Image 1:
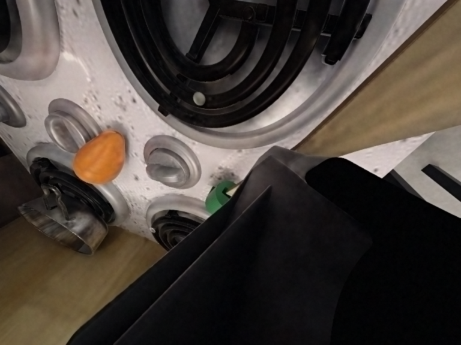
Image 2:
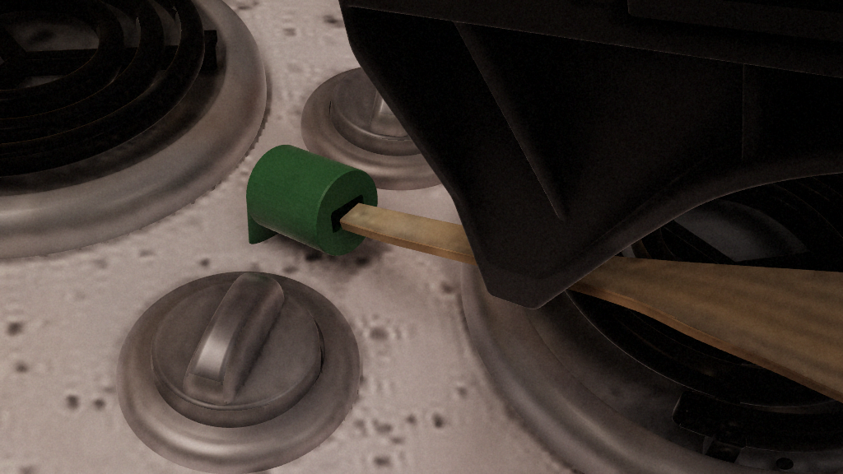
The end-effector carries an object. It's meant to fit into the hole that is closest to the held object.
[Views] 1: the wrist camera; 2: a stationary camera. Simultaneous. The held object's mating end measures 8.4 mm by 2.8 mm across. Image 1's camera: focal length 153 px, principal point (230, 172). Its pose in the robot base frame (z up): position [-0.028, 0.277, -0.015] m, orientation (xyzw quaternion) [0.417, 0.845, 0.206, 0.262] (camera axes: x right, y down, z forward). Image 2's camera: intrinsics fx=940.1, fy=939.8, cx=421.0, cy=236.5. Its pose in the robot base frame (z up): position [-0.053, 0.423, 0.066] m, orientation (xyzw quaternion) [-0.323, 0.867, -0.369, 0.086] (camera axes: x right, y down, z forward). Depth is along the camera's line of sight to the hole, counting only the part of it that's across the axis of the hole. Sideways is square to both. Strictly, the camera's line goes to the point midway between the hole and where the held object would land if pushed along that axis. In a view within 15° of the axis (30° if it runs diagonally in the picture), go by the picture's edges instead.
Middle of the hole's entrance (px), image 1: (229, 194)
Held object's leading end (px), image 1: (230, 194)
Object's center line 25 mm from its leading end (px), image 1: (246, 185)
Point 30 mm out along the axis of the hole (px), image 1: (251, 177)
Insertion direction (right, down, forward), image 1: [-0.43, 0.43, 0.79]
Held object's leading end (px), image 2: (351, 215)
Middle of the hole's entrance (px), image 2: (348, 213)
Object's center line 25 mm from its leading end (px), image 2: (430, 234)
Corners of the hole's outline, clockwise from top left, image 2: (330, 213), (362, 193), (364, 213), (333, 234)
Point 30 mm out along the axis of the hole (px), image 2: (446, 252)
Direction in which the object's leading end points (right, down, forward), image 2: [-0.75, -0.18, 0.64]
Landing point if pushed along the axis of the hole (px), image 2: (346, 214)
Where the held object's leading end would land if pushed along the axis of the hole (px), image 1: (230, 194)
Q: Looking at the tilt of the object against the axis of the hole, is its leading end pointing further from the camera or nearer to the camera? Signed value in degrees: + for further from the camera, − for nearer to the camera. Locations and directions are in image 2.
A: 6
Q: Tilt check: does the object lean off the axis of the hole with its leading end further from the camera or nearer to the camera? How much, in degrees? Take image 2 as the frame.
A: 6° further
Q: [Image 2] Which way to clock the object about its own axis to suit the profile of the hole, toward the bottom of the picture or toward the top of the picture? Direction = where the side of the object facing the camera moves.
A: Up
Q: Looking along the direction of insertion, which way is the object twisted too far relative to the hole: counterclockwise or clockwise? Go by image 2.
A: counterclockwise
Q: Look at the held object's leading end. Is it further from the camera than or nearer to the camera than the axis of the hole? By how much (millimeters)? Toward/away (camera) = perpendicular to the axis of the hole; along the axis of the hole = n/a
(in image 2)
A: 0.3 mm nearer
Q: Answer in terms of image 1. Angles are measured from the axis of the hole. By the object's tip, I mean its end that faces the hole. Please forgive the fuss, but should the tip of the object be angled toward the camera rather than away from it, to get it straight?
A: Yes
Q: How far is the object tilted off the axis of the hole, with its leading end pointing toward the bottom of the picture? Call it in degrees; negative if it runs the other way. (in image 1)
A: -3
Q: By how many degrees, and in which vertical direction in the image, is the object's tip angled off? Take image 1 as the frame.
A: 3° up
